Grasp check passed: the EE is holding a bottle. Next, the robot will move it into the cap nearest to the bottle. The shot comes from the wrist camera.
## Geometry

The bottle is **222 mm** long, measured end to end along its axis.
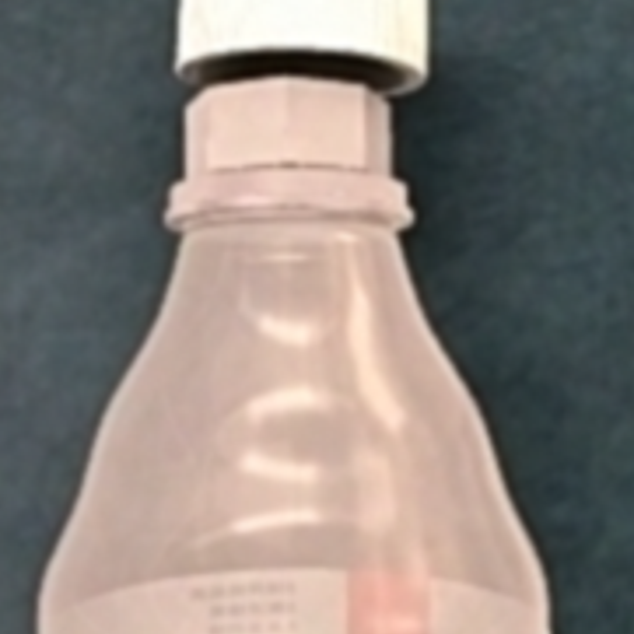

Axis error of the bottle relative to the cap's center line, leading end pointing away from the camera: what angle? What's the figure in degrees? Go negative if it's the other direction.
3.7
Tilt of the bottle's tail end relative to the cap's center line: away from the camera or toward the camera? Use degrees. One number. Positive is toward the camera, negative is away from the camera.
3.7
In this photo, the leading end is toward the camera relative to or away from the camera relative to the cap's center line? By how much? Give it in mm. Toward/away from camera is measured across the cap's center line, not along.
away, 2.7 mm
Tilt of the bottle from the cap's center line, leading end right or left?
left
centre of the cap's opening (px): [301, 76]
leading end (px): [287, 104]
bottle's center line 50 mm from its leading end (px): [289, 483]
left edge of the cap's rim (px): [192, 74]
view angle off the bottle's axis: 75.3°
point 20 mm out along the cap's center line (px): [296, 227]
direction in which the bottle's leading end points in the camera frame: [-0.01, -0.99, -0.17]
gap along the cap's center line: 3.3 mm
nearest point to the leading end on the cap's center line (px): [300, 100]
